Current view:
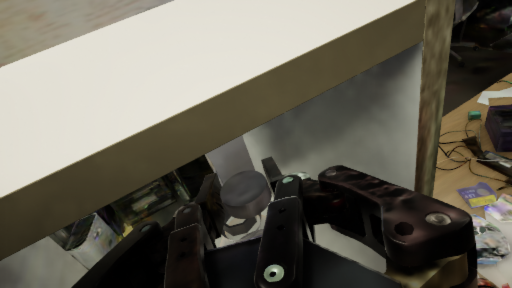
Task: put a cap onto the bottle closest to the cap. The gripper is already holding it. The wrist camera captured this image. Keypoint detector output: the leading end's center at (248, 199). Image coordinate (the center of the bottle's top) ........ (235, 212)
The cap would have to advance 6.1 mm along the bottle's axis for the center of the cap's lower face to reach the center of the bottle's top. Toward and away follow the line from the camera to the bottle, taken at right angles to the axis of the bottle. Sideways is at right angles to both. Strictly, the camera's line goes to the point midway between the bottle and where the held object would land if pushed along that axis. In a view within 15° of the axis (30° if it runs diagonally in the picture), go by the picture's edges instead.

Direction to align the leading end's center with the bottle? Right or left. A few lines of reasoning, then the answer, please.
Leading end at (248, 199), bottle at (235, 212)
Gap along the axis ≈ 6.1 mm
Pushed straight on, it lands at (251, 206)
Its miss has a component of 16.7 px right
Scale that way ≈ 1.69 px/mm
Offset = 16.7 / 1.69 = 9.9 mm
Answer: left
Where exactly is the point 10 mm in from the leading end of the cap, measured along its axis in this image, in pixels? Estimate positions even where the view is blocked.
(243, 188)
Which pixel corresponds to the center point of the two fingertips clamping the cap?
(244, 179)
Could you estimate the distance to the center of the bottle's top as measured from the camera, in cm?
17.2 cm
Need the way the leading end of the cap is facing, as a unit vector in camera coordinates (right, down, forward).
[0.29, 0.78, 0.56]
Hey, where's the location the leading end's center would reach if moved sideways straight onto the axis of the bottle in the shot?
(232, 205)
